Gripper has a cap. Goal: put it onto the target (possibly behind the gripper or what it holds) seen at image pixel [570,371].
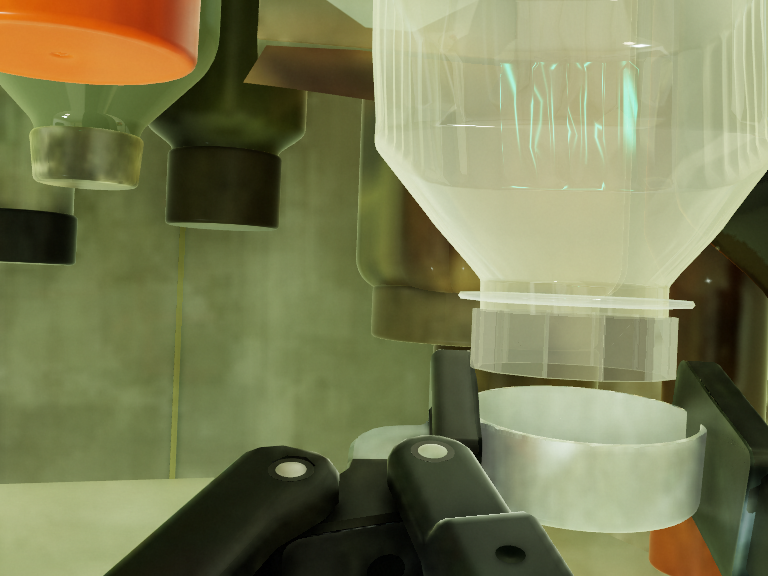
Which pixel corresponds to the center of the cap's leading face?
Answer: [581, 411]

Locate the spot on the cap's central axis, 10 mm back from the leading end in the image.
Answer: [577, 469]

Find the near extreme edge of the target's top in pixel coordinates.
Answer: [568, 379]

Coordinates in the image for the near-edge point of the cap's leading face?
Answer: [580, 443]

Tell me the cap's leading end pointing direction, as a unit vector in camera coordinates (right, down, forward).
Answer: [0.04, -0.99, -0.11]

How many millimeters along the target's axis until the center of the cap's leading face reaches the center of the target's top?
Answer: 6.6 mm

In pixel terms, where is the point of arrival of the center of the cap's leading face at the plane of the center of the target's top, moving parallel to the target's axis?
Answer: [583, 372]

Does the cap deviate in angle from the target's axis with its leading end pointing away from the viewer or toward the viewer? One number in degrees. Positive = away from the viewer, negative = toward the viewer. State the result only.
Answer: -7

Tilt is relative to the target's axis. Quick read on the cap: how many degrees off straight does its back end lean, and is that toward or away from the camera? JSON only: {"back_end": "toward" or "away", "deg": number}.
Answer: {"back_end": "away", "deg": 7}

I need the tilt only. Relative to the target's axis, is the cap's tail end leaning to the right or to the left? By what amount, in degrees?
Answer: 1 degree left

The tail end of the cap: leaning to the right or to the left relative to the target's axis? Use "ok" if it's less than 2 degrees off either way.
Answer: ok

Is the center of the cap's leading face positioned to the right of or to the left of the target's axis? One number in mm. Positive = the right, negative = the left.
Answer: 2.2

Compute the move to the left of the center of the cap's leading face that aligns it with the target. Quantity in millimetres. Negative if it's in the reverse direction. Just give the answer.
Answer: 2.2
